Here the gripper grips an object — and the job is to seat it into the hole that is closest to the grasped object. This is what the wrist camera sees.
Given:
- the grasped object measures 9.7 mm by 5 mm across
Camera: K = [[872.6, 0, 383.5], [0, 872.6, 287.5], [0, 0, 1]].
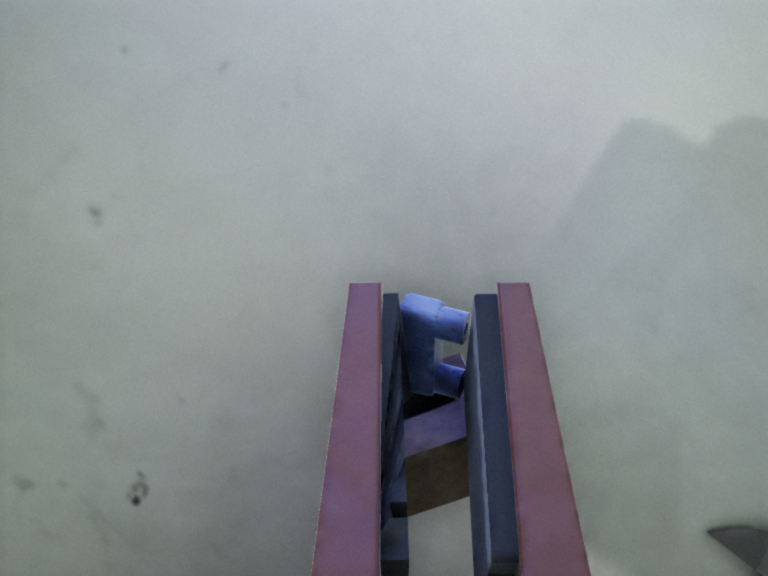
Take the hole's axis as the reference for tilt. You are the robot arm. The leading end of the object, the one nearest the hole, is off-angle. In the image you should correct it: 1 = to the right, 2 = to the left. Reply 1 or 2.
1
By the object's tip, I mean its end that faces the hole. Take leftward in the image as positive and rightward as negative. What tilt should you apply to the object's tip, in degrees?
-11°
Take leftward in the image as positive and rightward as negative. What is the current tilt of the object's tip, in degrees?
11°
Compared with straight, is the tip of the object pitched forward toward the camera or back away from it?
The tip is pitched back away from the camera.
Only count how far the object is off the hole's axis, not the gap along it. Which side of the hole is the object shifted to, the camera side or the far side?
The camera side, 6.6 mm.
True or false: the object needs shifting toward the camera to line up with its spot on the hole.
False
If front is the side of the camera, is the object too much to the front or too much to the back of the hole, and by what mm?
Too much to the front, 6.6 mm.
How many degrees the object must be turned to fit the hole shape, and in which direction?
33° counterclockwise
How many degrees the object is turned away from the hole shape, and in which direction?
33° clockwise
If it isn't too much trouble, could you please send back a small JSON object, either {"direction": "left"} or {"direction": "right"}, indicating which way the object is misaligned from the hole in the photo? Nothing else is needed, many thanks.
{"direction": "right"}
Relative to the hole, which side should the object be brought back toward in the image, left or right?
Left
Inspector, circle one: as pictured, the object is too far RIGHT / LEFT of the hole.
Right
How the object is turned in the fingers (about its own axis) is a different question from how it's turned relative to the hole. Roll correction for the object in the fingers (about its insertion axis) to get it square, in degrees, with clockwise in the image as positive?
-19°
